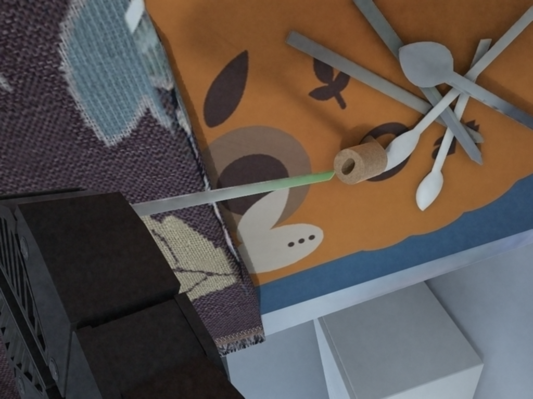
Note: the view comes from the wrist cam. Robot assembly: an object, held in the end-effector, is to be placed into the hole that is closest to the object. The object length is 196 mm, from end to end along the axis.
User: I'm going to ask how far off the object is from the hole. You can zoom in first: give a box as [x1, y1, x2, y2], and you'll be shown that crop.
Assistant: [280, 130, 380, 230]
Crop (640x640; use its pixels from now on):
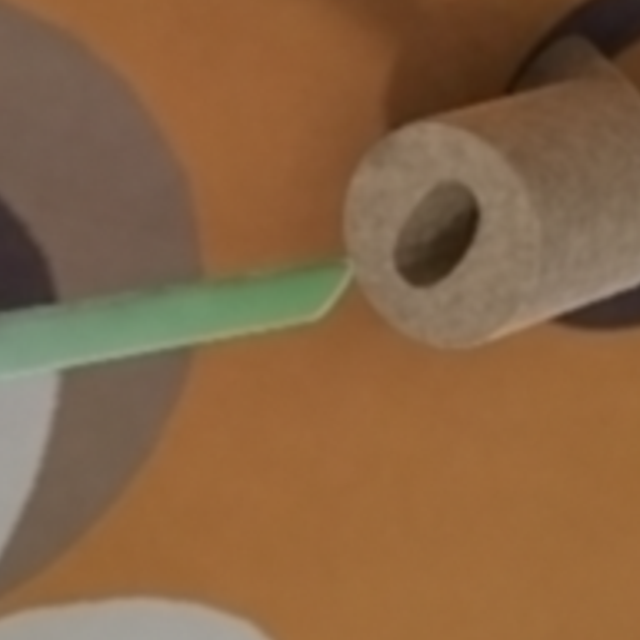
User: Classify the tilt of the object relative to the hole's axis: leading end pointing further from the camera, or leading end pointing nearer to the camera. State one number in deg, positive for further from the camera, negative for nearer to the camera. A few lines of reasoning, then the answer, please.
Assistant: If it were straight, the object would be seen about 40° from end-on
It's seen about 33° from end-on
Its tail end leans 40 - 33 = 7° nearer to the camera, so its leading end points further from the camera
Answer: 7
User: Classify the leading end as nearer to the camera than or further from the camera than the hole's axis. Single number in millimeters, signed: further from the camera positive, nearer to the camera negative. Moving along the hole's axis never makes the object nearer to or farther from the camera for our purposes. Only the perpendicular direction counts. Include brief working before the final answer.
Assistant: Leading end at (330,289), hole at (436,235)
Gap along the axis ≈ 22.3 mm
Pushed straight in, it lands at (453,249)
Its miss has a component of 11.6 px nearer to the camera
Scale that way ≈ 7.36 px/mm
Offset = 11.6 / 7.36 = 1.6 mm
Answer: -1.6
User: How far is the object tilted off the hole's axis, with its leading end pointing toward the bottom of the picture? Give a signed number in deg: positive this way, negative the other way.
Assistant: 4
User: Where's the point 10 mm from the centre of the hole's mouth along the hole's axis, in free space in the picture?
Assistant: (383,252)
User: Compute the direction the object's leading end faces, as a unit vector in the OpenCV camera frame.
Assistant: [0.67, -0.15, 0.73]
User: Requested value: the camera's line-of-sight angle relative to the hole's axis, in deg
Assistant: 37
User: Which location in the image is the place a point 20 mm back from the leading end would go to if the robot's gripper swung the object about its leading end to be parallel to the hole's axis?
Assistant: (207,329)
